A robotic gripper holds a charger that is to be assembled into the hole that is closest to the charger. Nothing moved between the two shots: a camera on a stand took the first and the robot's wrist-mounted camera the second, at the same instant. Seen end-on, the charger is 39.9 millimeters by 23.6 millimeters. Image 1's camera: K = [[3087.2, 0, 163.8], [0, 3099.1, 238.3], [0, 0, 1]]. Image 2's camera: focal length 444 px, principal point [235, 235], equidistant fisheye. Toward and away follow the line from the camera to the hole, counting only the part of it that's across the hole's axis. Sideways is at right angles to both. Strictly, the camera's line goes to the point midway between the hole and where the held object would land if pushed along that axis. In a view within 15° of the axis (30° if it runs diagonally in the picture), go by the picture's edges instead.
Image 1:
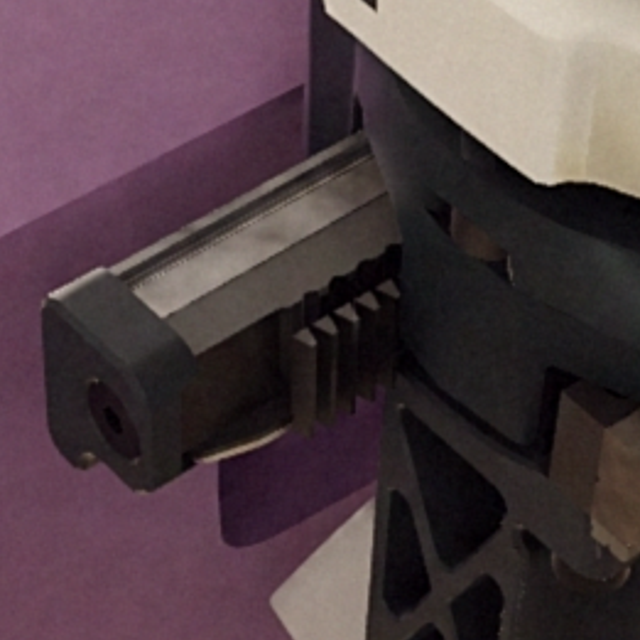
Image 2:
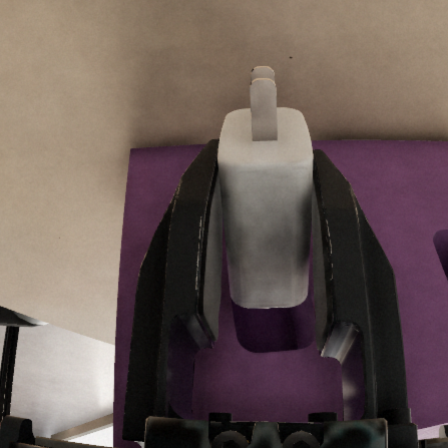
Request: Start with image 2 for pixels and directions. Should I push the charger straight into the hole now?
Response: Not yet. Swing the charger's rear end 8° right and 16° towards the camera, pivoting on its leading end. Turn it 8° counterclockwise, as seen from its rear end. Shift the charger 2.2 mm right and 3.4 mm towards the camera. Then guide it straight in.
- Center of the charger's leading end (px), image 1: [406, 494]
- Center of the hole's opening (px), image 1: [337, 397]
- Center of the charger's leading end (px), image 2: [268, 264]
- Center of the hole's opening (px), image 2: [270, 292]
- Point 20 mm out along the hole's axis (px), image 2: [276, 256]
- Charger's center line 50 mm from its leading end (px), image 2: [263, 112]
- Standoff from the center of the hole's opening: 10.4 mm
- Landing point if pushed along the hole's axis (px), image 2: [265, 282]
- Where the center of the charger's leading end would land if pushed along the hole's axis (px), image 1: [345, 412]
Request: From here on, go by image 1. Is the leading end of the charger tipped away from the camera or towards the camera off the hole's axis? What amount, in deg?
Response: Towards, 17°
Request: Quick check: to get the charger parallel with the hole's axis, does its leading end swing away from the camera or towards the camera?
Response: Away
